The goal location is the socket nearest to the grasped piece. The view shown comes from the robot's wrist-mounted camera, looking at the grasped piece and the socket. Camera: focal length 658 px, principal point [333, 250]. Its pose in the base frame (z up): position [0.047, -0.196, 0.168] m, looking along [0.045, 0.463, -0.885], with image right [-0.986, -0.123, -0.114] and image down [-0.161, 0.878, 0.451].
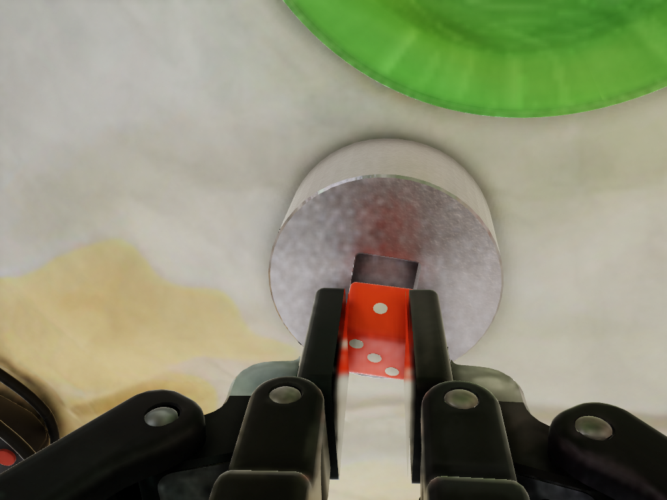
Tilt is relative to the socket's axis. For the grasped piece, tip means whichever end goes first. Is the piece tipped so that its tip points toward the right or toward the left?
Its tip points toward the right.

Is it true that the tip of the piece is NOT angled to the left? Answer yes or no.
yes

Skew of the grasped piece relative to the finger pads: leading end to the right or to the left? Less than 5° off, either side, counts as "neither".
right

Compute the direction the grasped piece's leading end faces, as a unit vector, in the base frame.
[-0.03, -0.30, -0.95]

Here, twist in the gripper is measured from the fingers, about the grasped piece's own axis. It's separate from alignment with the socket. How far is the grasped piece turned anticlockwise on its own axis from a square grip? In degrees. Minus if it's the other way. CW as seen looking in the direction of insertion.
-2

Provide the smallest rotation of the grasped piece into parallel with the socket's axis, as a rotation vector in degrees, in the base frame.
[17, -2, 0]

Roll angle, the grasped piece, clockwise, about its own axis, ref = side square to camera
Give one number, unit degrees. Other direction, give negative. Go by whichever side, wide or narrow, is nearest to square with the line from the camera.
-3

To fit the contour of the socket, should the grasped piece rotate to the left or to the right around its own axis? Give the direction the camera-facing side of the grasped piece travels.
right

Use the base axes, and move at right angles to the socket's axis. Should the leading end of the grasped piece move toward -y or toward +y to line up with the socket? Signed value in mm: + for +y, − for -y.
-0.1

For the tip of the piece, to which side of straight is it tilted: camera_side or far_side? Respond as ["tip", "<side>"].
["tip", "camera_side"]

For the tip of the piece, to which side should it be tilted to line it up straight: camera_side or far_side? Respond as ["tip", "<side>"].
["tip", "far_side"]
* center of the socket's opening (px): [383, 285]
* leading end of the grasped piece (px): [382, 305]
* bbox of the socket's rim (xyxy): [346, 251, 422, 318]
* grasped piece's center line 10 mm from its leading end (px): [377, 338]
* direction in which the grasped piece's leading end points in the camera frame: [0.17, -0.69, 0.71]
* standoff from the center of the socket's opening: 8.9 mm
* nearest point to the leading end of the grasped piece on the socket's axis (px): [381, 304]
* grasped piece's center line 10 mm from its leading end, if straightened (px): [380, 328]
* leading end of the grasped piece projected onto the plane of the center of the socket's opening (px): [384, 286]
